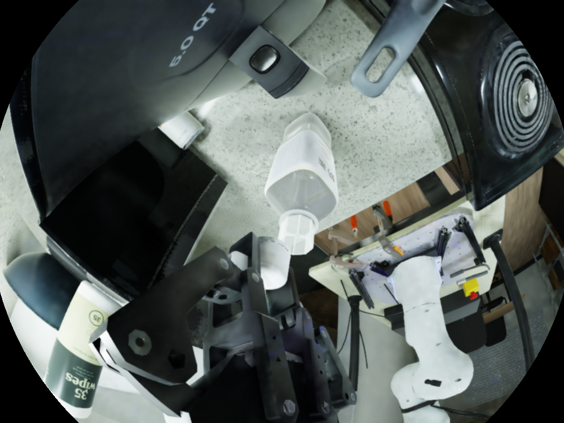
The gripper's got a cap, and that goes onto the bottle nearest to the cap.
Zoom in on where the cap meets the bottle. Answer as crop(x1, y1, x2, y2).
crop(210, 180, 350, 320)
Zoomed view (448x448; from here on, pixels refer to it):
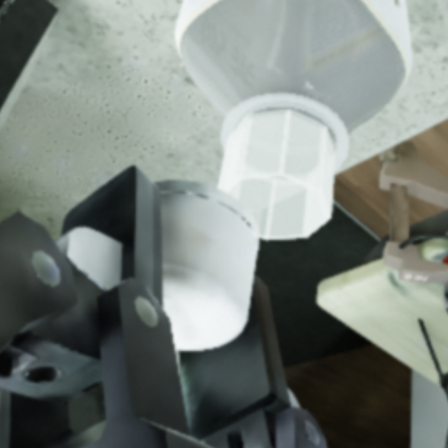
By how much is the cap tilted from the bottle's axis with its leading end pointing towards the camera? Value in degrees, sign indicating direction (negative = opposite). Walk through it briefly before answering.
If it were straight, the cap would be seen about 56° from end-on
It's seen about 52° from end-on
Its back end leans 56 - 52 = 4° towards the camera, so its leading end points away from the camera
So: -4
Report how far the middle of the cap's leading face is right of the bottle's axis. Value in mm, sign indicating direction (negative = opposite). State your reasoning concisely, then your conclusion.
Leading end at (188, 228), bottle at (273, 208)
Gap along the axis ≈ 8.7 mm
Pushed straight on, it lands at (196, 197)
Its miss has a component of 77.8 px left
Scale that way ≈ 4.45 px/mm
Offset = 77.8 / 4.45 = 17.5 mm
So: -17.5
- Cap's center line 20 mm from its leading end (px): (170, 304)
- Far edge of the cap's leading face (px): (184, 268)
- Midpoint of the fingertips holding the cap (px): (170, 248)
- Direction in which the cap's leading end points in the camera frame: [0.15, -0.63, 0.76]
